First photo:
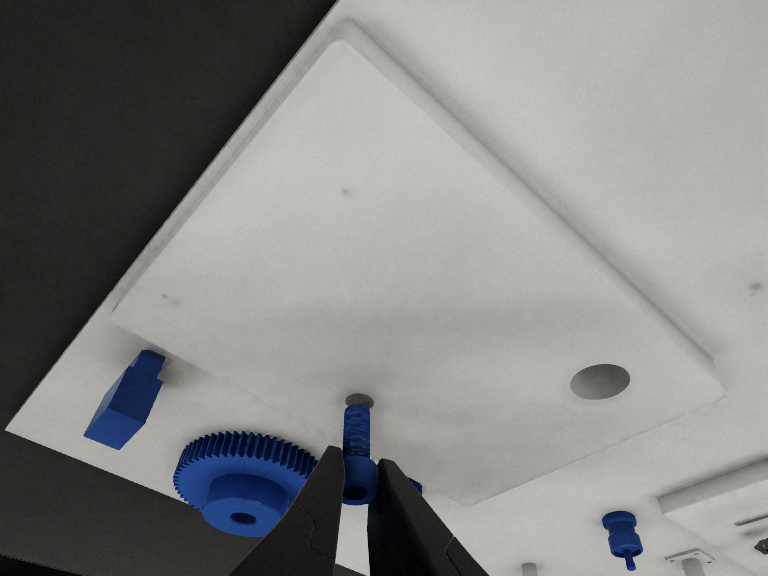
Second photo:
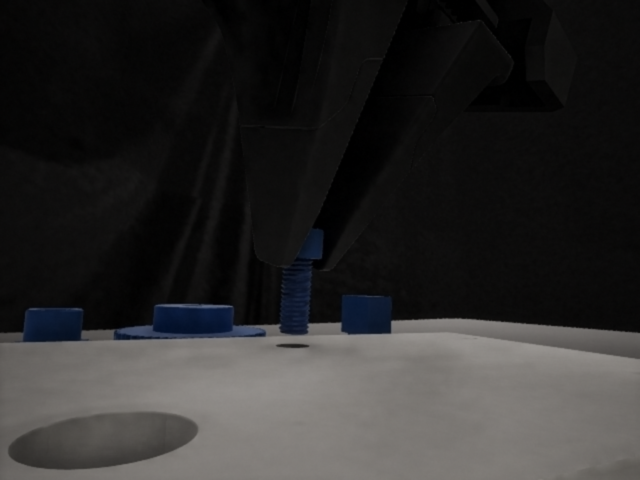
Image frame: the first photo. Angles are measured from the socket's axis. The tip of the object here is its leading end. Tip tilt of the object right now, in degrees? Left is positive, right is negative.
+4°
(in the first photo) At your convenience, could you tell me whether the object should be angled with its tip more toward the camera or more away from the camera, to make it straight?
Toward
